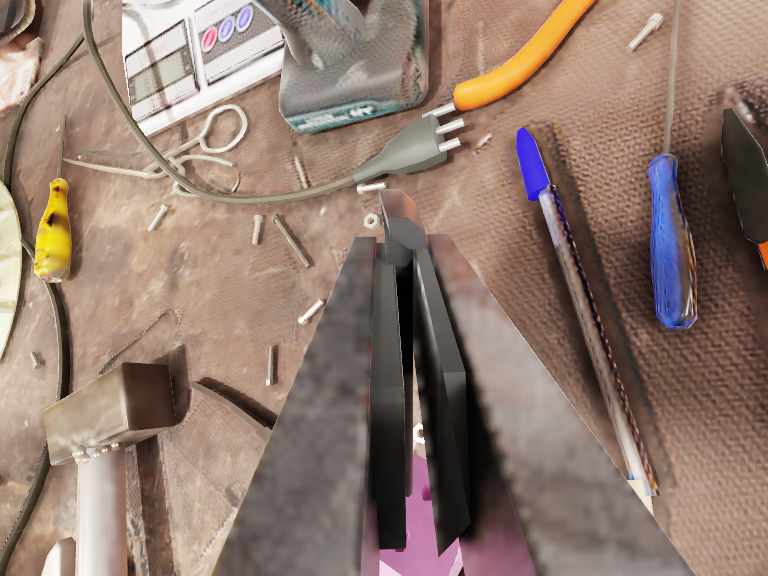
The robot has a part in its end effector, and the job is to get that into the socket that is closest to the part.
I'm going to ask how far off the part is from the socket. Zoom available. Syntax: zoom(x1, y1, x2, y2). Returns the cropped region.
zoom(320, 346, 550, 576)
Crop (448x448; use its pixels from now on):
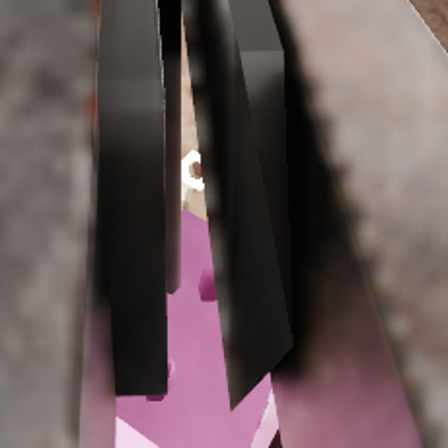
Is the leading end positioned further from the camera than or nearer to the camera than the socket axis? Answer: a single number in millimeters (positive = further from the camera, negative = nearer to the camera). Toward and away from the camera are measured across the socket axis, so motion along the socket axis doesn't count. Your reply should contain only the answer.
0.5
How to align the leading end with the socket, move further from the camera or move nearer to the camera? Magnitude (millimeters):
nearer, 0.5 mm
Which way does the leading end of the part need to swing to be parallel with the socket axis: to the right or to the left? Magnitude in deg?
left, 10°
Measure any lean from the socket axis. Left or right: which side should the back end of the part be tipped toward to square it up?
Right
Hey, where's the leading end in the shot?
[175, 288]
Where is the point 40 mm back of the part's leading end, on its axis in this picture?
[160, 10]
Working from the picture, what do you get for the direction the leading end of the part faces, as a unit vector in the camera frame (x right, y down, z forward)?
[0.06, 0.88, 0.47]
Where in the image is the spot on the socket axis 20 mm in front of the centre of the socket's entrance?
[181, 280]
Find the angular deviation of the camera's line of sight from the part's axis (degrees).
34°
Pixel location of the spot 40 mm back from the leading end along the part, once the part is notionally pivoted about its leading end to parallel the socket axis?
[237, 16]
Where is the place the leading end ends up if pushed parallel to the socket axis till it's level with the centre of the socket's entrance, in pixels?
[155, 372]
